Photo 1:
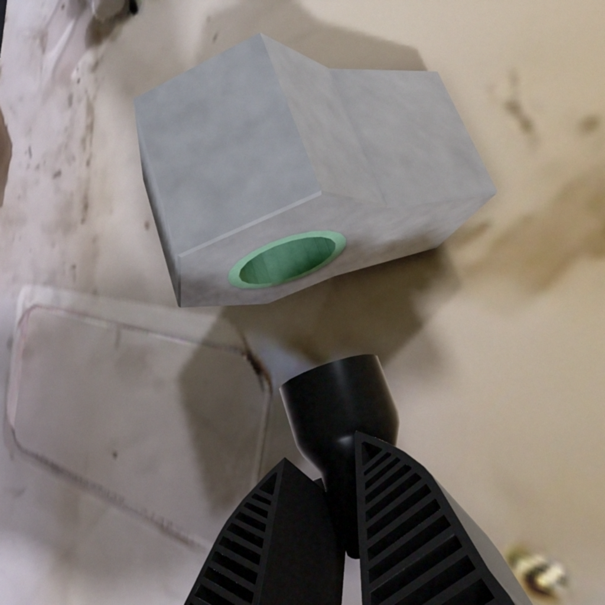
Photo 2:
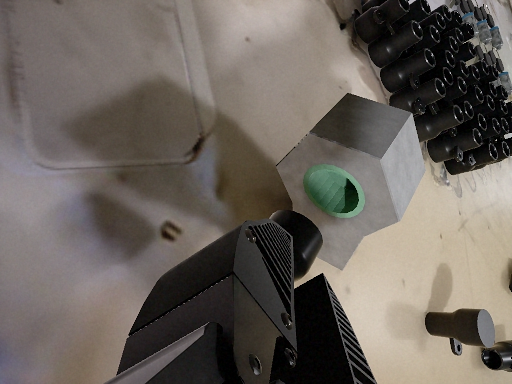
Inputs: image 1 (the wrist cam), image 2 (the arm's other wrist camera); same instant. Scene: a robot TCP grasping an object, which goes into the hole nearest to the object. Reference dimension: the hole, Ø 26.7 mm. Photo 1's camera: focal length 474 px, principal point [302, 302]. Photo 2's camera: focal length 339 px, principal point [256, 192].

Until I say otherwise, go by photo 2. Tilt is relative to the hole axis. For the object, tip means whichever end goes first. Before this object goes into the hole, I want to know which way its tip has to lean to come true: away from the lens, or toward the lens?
Toward the lens

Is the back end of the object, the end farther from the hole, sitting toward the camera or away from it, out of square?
Toward the camera

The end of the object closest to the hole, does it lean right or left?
It leans left.

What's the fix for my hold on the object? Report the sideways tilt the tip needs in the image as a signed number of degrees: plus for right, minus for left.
3.4°

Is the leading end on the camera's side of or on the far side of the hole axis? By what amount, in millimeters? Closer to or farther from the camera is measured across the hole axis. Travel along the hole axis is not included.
Far side, 2 mm

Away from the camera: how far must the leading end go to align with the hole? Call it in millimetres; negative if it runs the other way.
-2
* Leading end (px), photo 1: [328, 373]
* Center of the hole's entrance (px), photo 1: [287, 262]
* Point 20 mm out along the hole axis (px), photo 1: [312, 332]
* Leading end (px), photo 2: [295, 232]
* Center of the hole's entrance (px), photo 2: [332, 192]
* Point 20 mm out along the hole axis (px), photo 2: [313, 217]
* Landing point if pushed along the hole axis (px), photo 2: [326, 191]
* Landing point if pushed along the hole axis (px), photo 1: [290, 265]

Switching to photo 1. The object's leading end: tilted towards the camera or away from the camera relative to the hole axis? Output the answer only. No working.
Away

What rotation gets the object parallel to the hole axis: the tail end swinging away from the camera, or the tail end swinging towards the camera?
Away

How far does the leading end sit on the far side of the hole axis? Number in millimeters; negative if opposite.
3

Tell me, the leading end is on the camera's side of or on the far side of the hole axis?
Far side
